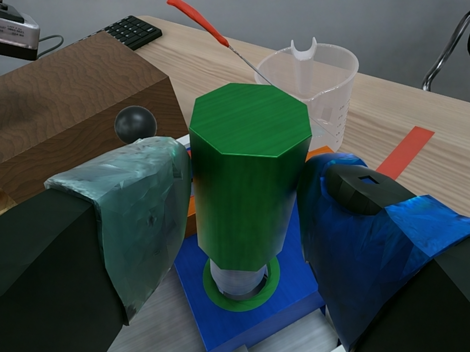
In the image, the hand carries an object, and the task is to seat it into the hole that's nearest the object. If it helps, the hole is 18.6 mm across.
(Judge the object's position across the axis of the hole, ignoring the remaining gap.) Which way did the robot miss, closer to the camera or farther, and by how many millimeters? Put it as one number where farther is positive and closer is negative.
-3.4 mm
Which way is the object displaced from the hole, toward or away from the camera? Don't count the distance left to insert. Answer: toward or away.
toward
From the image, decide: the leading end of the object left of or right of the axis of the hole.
left
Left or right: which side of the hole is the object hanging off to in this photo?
left
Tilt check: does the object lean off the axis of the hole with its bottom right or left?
left
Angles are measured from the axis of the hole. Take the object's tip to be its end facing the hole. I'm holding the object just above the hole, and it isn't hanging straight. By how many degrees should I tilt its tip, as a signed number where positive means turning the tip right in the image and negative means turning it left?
12°
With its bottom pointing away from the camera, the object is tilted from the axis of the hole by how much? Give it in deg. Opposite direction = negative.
+4
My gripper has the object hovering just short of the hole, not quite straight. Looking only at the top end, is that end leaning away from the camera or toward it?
Toward the camera.
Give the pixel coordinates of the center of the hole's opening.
(240, 272)
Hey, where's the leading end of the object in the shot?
(236, 274)
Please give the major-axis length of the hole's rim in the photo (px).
58 px
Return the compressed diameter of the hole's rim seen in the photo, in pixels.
52 px
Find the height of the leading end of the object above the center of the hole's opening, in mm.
6.1 mm
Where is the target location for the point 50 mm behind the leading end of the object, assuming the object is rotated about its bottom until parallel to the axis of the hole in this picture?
(196, 168)
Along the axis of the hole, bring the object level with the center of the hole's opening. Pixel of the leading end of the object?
(240, 282)
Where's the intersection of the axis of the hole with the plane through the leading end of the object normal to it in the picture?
(237, 263)
